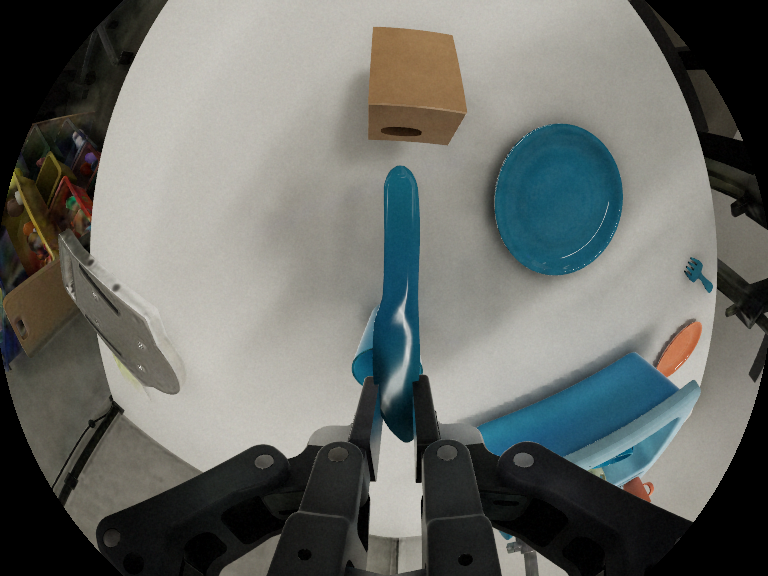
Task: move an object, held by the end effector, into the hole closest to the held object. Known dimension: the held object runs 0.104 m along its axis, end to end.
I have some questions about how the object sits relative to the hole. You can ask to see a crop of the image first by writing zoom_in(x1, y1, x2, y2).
zoom_in(310, 80, 520, 290)
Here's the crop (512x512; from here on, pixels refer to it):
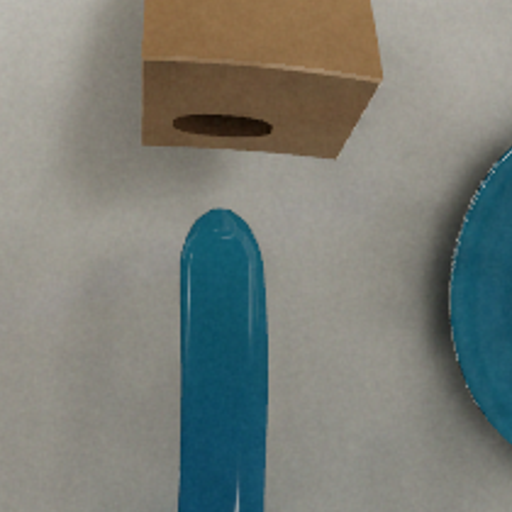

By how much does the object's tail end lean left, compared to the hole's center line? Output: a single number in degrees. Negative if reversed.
0

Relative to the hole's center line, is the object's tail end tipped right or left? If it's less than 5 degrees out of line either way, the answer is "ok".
ok

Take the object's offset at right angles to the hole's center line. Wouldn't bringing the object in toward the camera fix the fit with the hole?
Yes

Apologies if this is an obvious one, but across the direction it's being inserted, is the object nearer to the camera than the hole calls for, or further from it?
further

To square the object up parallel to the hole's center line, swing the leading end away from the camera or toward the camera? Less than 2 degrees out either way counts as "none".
Away

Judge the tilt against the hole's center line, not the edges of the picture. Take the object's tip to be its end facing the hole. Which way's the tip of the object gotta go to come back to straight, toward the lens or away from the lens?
Away

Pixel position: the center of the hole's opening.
(222, 126)

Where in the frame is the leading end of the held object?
(220, 210)

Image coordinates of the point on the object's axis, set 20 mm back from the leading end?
(222, 347)

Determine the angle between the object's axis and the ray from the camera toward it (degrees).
69

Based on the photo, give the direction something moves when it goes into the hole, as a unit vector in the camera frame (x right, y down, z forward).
[0.01, -1.00, 0.00]

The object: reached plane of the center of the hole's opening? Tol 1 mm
No

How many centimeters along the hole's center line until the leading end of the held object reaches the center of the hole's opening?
1.26 cm

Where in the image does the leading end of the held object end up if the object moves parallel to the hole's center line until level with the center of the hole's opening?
(220, 137)

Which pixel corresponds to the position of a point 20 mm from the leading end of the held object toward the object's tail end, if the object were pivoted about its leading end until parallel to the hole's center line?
(220, 344)

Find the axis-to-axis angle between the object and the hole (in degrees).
5
